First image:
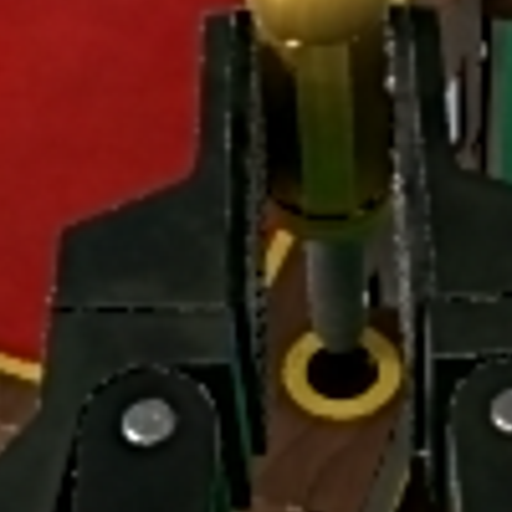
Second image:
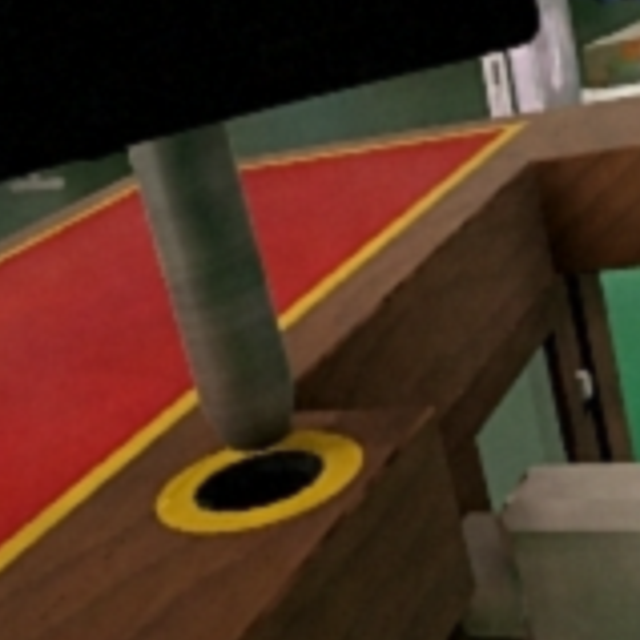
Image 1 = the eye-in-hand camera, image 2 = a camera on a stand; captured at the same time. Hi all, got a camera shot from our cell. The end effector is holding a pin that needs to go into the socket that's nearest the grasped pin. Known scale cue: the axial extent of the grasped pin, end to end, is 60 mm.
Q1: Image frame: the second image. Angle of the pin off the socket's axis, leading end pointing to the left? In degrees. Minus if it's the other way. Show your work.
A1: Leading end at x=260, y=441
20 mm back along its center line: x=176, y=133
If it were straight, that would be at x=173, y=134
The difference has a component of 2.9 px to the right
At about 17.06 px/mm, that's 2.9 / 17.06 = 0.2 mm
Its top leans asin(0.2 / 20) = 1° that way, so its leading end points to the left
Final answer: 1
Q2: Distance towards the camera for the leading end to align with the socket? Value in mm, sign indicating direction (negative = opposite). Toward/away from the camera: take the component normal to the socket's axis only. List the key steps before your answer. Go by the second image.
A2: The second image: leading end at x=260, y=441, socket at x=259, y=479
The first image: leading end at x=340, y=341, socket at x=342, y=370
Let g be the gap along the axis, d the offset away from the second image's camera, and s the offset to the right in the second image
s ≈ 0.7 mm
In the second image it looks 2.3 mm out along the axis: 0.92 g + 0.39 d = 2.3
In the first image it looks 3.3 mm out along the axis: 0.6 g + 0.78 d + 0.17 s = 3.3
Solving: g = 1.1 mm, d = 3.2 mm
Final answer: 3.2
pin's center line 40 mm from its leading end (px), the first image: x=324, y=79
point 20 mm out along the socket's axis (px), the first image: x=334, y=254
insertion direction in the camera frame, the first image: [0.05, 0.76, 0.64]
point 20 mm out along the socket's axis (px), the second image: x=169, y=164
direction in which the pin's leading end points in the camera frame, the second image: [0.23, 0.93, 0.28]
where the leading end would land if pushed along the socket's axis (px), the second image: x=264, y=457
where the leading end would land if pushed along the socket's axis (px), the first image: x=340, y=347
